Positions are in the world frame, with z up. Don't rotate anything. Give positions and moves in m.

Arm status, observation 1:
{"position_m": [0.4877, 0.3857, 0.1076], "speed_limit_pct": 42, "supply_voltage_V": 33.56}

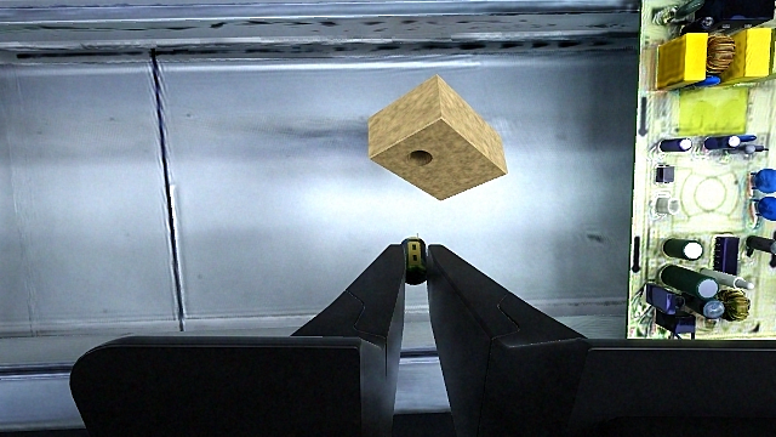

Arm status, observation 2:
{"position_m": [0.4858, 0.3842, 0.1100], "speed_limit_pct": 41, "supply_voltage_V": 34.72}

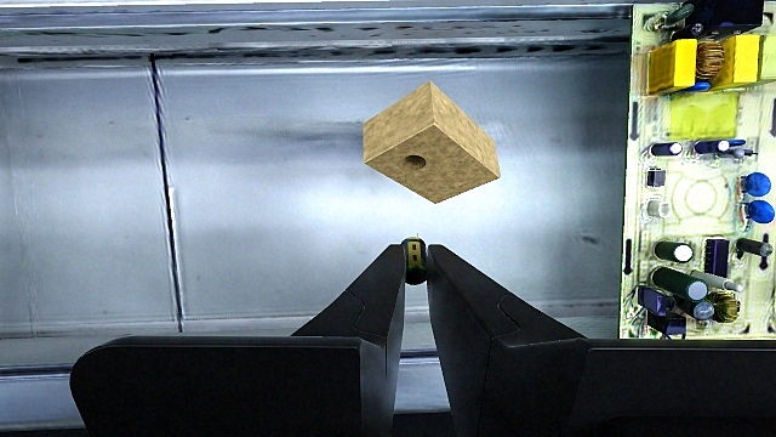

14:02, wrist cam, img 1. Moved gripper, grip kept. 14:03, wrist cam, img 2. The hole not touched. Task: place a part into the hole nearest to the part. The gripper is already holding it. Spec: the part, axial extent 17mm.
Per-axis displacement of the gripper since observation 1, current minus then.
[-0.0019, -0.0015, 0.0024]

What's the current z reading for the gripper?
0.1100

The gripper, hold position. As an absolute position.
[0.4858, 0.3842, 0.1100]
